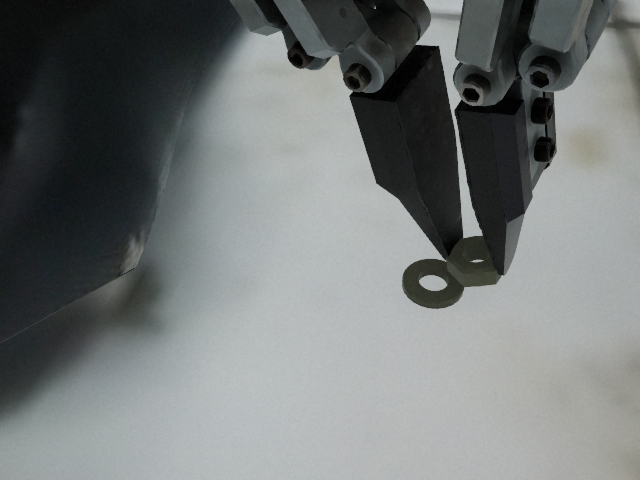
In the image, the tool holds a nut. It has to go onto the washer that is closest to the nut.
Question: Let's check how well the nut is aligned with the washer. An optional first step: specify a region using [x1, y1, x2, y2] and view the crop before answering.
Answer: [280, 150, 560, 430]
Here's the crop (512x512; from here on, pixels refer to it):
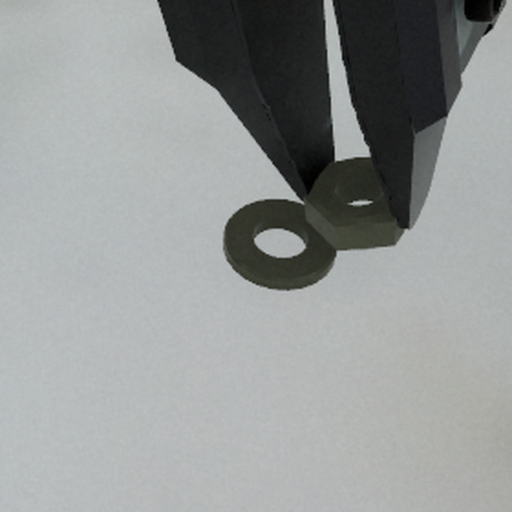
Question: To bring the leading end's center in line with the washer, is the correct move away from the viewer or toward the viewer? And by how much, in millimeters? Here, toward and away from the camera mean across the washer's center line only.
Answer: 0 mm
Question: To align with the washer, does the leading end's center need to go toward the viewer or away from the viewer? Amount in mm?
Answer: 0 mm
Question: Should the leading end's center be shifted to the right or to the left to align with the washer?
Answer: Left
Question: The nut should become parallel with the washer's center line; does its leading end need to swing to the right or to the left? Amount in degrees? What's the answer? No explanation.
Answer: 12 degrees left
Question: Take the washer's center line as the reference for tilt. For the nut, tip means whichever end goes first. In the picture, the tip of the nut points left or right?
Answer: right
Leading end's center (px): [362, 218]
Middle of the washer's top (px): [280, 237]
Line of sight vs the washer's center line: 43 degrees
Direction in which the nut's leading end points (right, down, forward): [0.23, 0.75, 0.63]
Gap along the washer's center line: 8 mm
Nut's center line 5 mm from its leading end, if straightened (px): [367, 195]
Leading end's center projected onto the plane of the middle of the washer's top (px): [355, 253]
